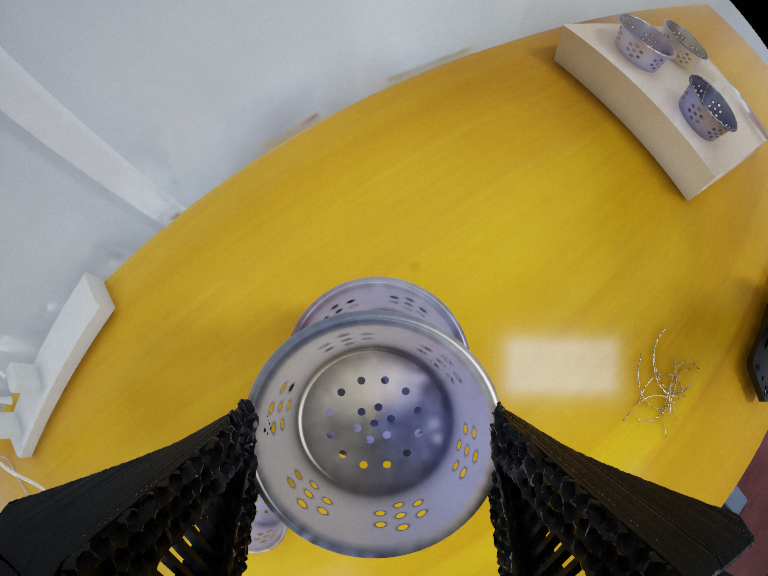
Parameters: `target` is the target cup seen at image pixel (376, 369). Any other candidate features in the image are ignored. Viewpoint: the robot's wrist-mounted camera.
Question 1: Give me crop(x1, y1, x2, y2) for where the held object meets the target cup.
crop(160, 166, 570, 576)
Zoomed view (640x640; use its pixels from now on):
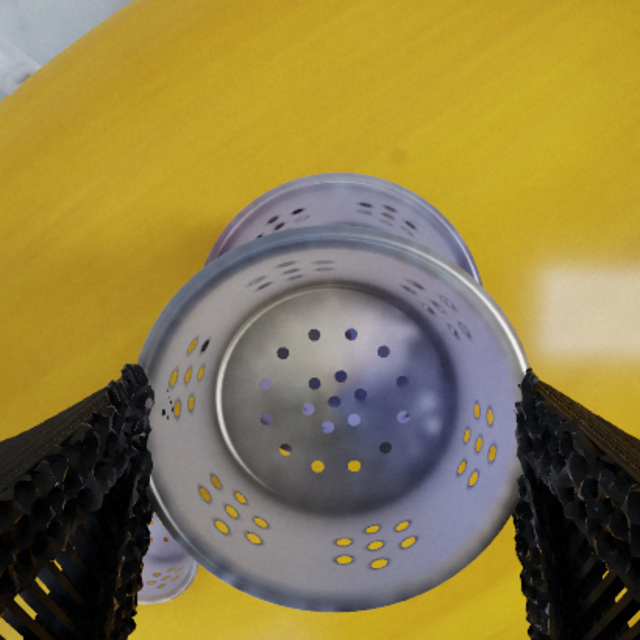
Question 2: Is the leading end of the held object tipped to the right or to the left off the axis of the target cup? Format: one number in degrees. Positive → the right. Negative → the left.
-4
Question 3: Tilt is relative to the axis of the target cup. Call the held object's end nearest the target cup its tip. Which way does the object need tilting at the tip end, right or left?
Right
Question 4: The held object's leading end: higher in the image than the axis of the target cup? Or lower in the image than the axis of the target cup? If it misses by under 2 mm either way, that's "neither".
lower
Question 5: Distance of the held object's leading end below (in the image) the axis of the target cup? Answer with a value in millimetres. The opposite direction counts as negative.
20.5
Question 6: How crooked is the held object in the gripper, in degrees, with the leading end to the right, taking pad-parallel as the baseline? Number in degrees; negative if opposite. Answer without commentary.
0
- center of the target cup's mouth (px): [338, 317]
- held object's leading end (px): [334, 401]
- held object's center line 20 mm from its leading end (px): [333, 417]
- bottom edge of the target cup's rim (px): [338, 451]
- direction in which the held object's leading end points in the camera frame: [-0.02, 0.24, 0.97]
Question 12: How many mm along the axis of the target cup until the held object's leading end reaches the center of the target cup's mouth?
Hard to tell when looking along the axis: about 2 to 16 mm. A look from the side would settle it.
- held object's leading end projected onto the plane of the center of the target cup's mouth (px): [335, 398]
